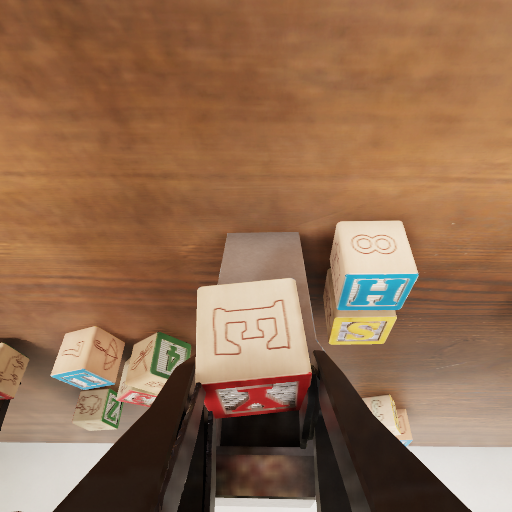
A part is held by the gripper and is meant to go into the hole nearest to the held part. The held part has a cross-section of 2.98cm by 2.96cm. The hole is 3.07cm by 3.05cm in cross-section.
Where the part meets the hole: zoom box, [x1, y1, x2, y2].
[150, 260, 370, 480]
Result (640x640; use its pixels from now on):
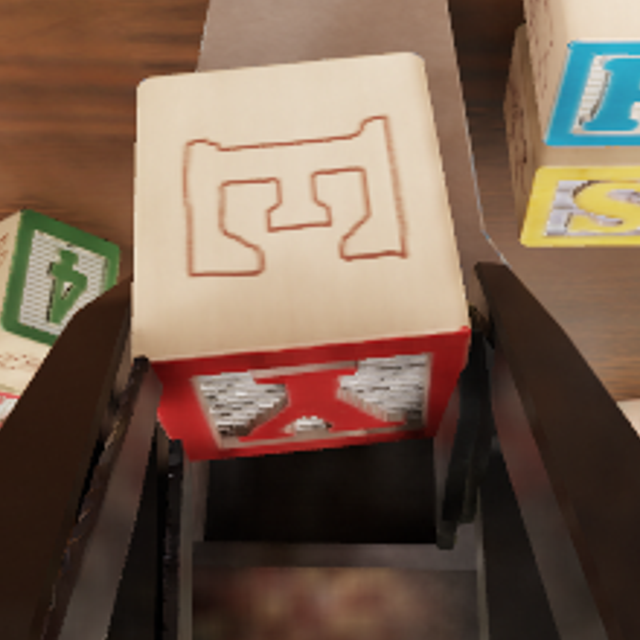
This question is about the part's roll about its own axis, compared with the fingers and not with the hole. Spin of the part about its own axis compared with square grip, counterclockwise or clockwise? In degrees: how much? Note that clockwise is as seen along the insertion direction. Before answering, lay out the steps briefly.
Across its leading end, its midline runs from (179, 328) to (434, 302)
Square in the fingers, that would run from (180, 316) to (436, 314)
So it's rolled about 6° counterclockwise
Final answer: counterclockwise, 6°
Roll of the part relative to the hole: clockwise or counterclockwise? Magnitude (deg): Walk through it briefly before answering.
Across its leading end, its midline runs from (179, 328) to (434, 302)
Matched to the hole, that would run from (180, 315) to (436, 315)
So it's rolled about 6° counterclockwise
Final answer: counterclockwise, 6°
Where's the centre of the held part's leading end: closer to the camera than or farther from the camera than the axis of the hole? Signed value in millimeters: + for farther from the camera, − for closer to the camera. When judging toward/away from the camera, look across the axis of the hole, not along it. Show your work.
Leading end at (307, 315), hole at (320, 400)
Gap along the axis ≈ 10.0 mm
Pushed straight in, it lands at (311, 346)
Its miss has a component of 54.6 px farther from the camera
Scale that way ≈ 8.33 px/mm
Offset = 54.6 / 8.33 = 6.6 mm
Final answer: 6.6
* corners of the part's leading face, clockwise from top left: (178, 211), (416, 187), (456, 436), (180, 464)
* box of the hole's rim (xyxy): [180, 277, 458, 545]
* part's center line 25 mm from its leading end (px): (292, 215)
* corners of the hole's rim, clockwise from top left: (203, 277), (443, 278), (458, 545), (180, 541)
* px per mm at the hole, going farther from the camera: 8.6
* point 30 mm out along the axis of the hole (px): (307, 301)
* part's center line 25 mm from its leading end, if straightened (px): (294, 216)
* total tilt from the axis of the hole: 1°
